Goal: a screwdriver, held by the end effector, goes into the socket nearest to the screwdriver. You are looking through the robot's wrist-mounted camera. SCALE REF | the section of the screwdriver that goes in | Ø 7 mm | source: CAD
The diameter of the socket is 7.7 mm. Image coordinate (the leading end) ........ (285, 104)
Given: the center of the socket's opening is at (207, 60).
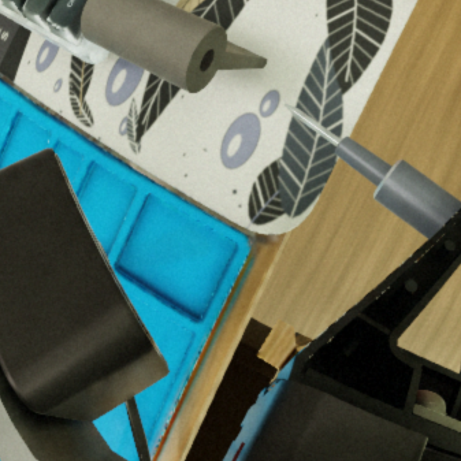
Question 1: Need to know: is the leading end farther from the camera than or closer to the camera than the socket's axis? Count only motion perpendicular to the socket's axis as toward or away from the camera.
closer

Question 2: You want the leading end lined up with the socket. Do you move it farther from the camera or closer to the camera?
farther

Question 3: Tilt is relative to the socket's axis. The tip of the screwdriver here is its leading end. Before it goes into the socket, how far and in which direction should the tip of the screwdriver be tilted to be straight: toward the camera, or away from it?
7° toward the camera

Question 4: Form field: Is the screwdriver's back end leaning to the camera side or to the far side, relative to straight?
The back end leans 7° to the camera side.

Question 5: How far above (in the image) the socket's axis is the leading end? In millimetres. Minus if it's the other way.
-1.6

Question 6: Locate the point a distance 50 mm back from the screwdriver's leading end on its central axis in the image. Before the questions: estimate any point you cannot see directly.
(427, 207)

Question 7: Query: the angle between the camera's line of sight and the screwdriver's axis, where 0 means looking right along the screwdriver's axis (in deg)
70°

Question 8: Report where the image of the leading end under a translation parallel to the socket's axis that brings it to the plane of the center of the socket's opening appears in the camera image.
(200, 63)

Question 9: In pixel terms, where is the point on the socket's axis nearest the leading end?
(290, 100)
